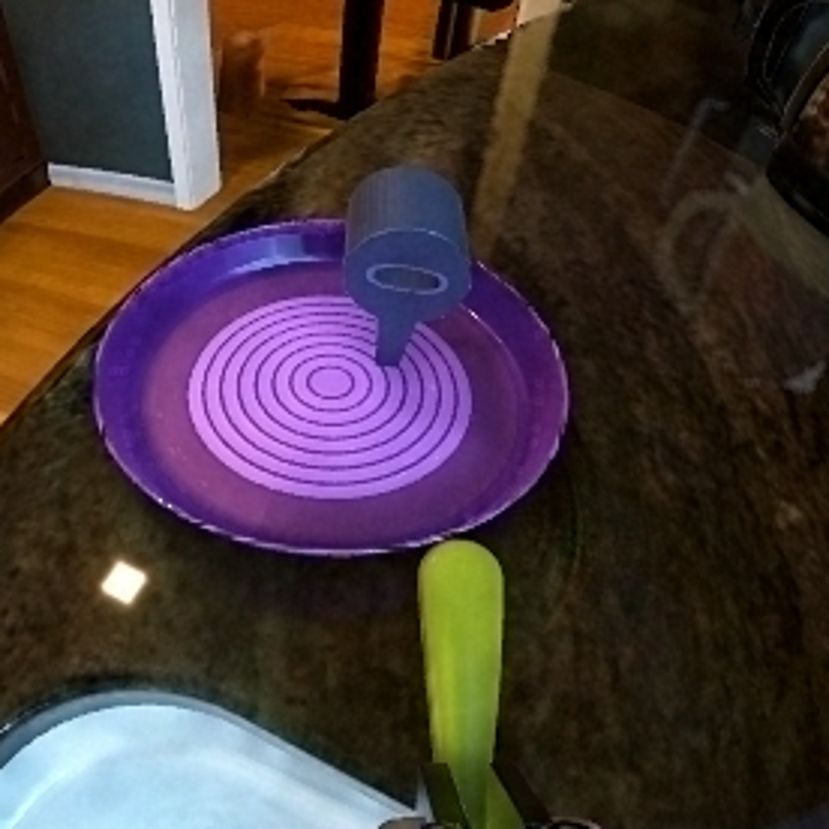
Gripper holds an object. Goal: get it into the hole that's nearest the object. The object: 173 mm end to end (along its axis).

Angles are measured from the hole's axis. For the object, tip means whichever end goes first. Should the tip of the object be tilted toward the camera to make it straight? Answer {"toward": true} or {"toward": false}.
{"toward": false}
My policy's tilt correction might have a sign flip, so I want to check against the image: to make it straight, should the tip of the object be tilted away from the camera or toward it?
The tip should be tilted away from the camera.
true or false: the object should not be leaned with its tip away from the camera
false
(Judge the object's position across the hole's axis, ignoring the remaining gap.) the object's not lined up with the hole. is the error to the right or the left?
to the right
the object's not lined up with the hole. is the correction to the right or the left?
to the left
